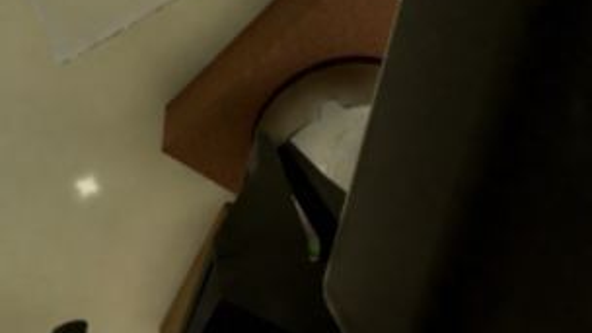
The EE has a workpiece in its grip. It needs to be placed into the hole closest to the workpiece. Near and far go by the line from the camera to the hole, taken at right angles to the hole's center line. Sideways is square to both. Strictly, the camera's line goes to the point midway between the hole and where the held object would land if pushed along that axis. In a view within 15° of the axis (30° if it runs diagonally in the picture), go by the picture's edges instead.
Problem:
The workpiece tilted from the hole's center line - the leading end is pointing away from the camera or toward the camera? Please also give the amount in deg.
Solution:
3 degrees away

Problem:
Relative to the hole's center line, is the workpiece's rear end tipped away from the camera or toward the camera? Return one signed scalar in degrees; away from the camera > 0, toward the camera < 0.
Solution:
-3

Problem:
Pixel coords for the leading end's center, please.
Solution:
[344, 144]

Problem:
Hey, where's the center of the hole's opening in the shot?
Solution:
[342, 136]

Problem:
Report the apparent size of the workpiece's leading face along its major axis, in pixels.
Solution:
185

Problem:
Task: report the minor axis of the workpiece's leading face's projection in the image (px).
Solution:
142

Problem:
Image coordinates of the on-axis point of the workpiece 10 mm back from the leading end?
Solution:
[349, 158]

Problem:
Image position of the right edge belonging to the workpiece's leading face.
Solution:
[430, 109]

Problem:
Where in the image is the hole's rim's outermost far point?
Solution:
[365, 193]

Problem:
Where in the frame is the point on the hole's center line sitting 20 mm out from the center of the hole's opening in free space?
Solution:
[354, 166]

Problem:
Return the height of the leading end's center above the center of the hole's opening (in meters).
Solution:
0.005

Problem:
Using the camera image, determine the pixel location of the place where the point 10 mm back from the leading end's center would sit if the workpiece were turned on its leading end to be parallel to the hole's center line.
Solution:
[350, 159]

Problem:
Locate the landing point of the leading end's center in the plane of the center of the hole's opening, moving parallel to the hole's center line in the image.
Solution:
[340, 136]
